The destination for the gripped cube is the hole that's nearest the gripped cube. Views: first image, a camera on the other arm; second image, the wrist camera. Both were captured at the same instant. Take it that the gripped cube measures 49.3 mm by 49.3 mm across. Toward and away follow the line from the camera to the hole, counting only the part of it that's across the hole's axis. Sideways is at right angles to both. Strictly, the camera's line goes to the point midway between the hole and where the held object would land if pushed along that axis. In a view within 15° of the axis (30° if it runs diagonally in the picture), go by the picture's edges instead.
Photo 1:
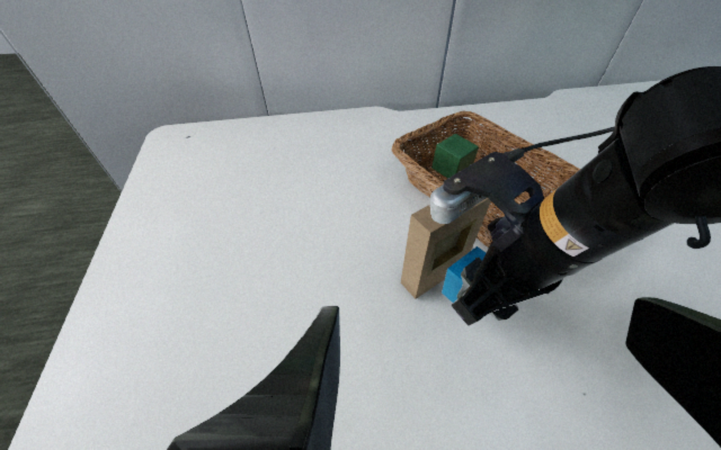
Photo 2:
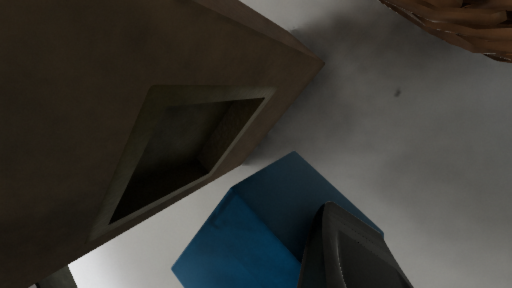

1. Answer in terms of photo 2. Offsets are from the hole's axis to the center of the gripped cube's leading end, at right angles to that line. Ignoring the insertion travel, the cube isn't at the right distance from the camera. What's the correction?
Bring it closer to the camera.
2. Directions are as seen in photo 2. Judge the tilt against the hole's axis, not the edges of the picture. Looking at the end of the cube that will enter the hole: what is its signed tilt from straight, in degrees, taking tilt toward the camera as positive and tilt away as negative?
-4°
